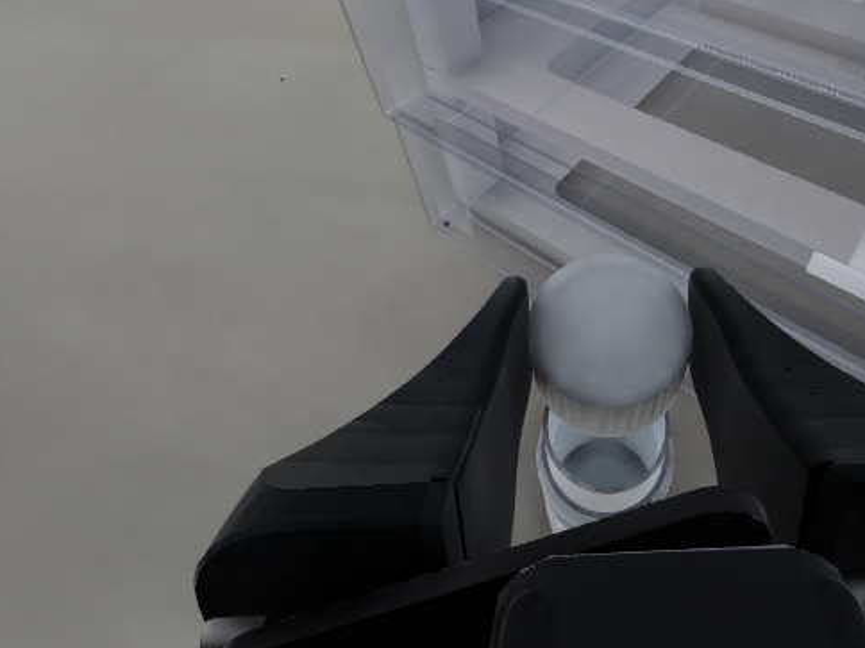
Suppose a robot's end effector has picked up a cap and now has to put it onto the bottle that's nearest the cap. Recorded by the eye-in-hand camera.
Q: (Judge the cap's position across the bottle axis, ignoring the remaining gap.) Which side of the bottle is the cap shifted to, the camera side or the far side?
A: The far side, 10 mm.
